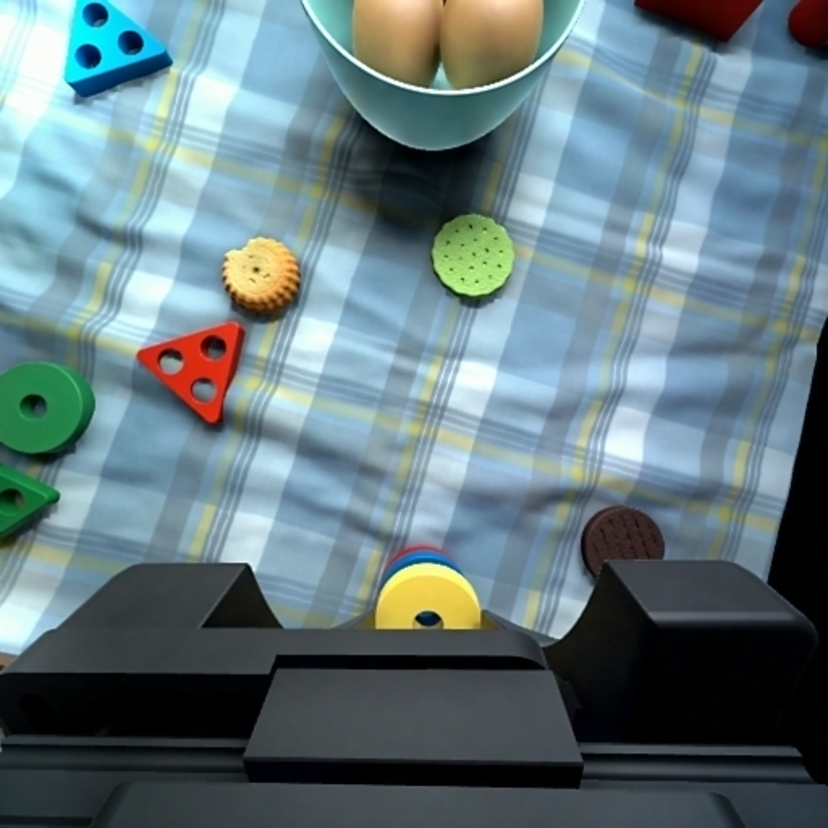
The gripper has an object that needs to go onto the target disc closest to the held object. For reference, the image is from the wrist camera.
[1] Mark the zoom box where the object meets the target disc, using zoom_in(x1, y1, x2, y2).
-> zoom_in(290, 480, 530, 720)
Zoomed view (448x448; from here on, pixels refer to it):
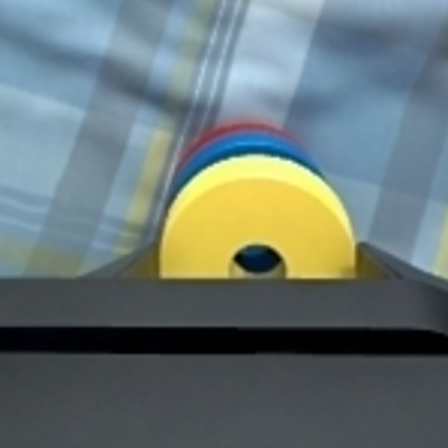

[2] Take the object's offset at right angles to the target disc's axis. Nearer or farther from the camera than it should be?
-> nearer

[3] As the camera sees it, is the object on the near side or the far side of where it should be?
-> the near side

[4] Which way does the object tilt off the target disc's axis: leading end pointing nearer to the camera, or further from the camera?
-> Nearer

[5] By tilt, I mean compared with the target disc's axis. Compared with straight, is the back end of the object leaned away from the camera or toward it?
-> Away from the camera

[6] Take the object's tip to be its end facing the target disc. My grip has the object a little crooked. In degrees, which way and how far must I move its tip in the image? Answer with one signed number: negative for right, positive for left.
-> 5°

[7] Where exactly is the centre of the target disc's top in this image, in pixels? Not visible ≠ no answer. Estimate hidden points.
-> (252, 230)

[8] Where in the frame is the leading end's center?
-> (257, 247)

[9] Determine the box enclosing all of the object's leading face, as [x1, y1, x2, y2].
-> [162, 154, 353, 337]

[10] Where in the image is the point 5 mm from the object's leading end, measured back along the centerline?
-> (257, 261)

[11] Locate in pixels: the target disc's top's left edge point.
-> (165, 246)

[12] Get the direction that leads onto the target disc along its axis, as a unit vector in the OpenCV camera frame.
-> [-0.05, 0.02, 1.00]

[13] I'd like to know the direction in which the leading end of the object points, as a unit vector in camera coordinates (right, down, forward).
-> [0.03, -0.08, 1.00]

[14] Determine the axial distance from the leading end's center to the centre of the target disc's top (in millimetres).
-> 16 mm

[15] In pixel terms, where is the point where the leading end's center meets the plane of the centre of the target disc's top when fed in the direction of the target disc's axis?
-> (251, 212)
